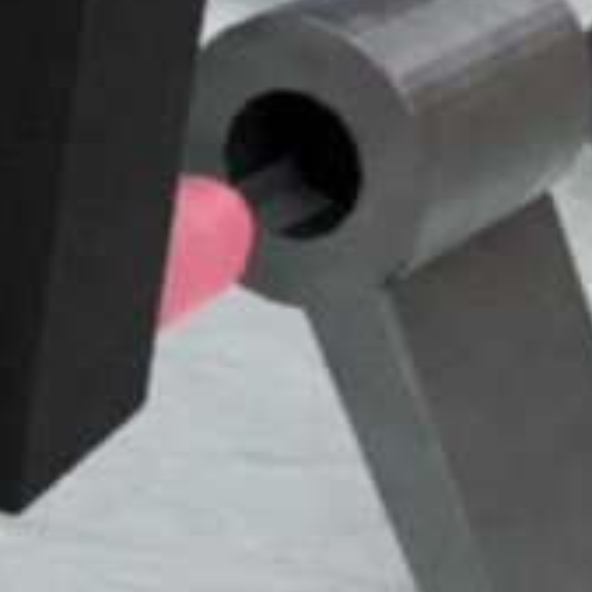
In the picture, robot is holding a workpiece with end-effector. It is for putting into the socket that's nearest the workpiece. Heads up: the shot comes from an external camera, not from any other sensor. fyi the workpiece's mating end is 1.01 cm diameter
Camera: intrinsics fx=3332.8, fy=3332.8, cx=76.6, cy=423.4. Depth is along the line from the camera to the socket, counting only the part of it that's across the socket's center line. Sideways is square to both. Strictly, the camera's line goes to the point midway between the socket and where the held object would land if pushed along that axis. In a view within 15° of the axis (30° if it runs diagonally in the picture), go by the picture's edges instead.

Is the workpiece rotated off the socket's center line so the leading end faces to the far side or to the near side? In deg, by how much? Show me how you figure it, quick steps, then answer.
If it were straight, the workpiece would be seen about 35° from end-on
It's seen about 27° from end-on
Its rear end leans 35 - 27 = 8° to the near side, so its leading end points to the far side
So: Far side, 8 degrees

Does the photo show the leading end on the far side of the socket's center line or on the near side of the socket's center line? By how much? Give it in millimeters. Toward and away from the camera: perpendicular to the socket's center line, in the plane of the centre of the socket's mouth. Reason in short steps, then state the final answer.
Leading end at [212, 224], socket at [292, 165]
Gap along the axis ≈ 12.2 mm
Pushed straight in, it lands at [288, 185]
Its miss has a component of 11.9 px to the far side
Scale that way ≈ 10.35 px/mm
Offset = 11.9 / 10.35 = 1.1 mm
So: Far side, 1.1 mm
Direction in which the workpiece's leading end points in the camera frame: [0.44, -0.27, 0.86]
